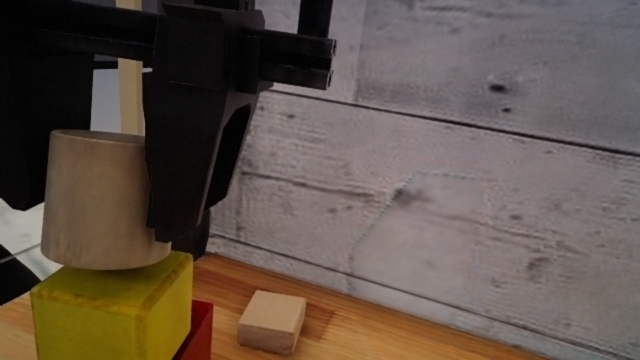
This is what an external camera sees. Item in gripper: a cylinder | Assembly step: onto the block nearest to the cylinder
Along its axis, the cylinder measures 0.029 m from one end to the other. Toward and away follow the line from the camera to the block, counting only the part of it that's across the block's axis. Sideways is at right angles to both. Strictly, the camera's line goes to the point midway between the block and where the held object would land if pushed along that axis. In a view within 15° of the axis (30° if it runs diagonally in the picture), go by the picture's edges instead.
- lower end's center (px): (109, 249)
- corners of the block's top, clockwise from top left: (25, 289), (102, 234), (193, 250), (141, 310)
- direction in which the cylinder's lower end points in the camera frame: [-0.17, 0.98, 0.12]
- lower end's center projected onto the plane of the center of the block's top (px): (110, 272)
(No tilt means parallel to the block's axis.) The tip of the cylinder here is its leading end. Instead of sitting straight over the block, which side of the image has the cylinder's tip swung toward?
Left
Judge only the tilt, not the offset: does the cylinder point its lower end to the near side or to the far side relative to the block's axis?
near side
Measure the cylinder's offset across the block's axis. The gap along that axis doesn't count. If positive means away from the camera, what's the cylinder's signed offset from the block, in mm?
-2 mm
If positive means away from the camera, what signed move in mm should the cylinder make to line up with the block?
+2 mm
